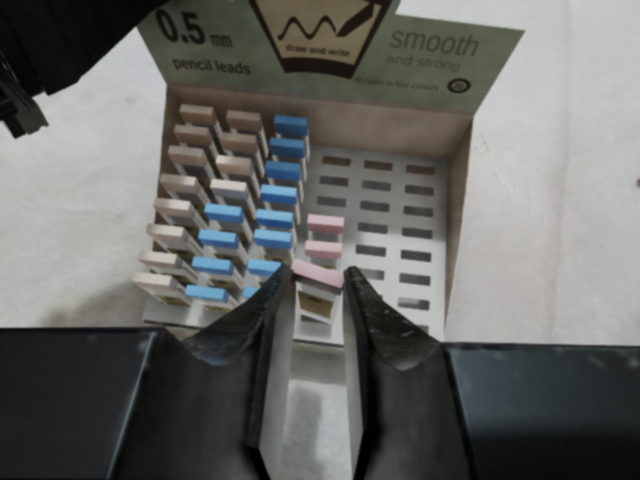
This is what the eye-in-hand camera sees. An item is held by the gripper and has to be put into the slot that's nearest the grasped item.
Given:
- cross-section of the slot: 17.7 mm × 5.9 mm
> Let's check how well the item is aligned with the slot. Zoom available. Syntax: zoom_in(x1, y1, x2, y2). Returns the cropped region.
zoom_in(270, 260, 370, 360)
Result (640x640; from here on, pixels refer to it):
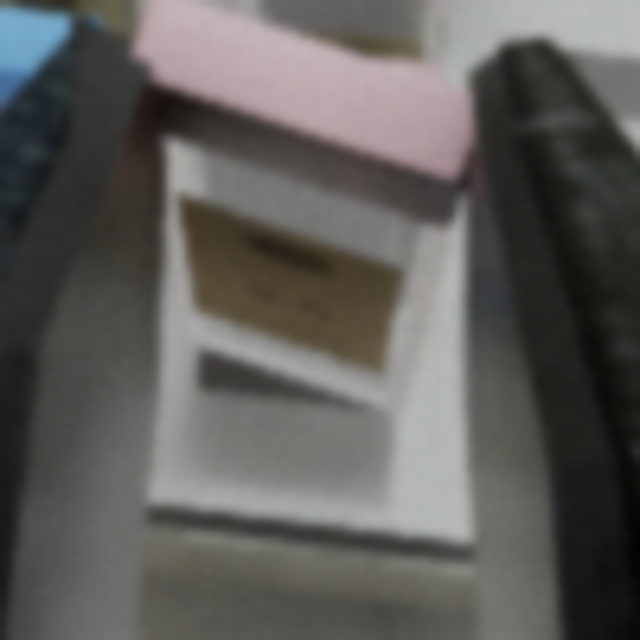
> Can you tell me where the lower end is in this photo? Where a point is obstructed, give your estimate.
(299, 346)
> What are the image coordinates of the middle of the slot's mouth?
(300, 368)
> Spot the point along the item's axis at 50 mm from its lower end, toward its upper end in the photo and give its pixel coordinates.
(303, 191)
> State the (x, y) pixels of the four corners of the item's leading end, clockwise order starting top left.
(199, 274), (423, 351), (401, 419), (175, 340)
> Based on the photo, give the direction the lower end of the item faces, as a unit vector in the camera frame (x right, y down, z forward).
[-0.01, 0.34, 0.94]
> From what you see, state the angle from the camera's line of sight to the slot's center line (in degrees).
10°
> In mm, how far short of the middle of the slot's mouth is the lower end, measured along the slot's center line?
Can't tell exactly when looking along the axis: about 13 to 38 mm. A side view would settle it.
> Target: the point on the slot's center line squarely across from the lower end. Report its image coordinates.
(298, 304)
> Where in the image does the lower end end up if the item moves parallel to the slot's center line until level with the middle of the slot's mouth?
(301, 405)
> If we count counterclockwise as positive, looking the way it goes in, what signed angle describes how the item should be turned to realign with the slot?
12°
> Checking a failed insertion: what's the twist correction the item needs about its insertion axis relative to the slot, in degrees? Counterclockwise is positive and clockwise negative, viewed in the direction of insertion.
12°
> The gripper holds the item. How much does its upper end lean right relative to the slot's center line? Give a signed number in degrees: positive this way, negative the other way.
1
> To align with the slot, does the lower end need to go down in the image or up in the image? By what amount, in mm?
Up, 3.2 mm
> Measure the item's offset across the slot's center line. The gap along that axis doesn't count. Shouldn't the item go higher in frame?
Yes
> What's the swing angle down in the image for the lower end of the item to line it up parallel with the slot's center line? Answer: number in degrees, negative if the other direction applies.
0
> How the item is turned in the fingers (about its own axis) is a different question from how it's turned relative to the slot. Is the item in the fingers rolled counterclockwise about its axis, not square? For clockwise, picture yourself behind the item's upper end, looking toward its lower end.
No
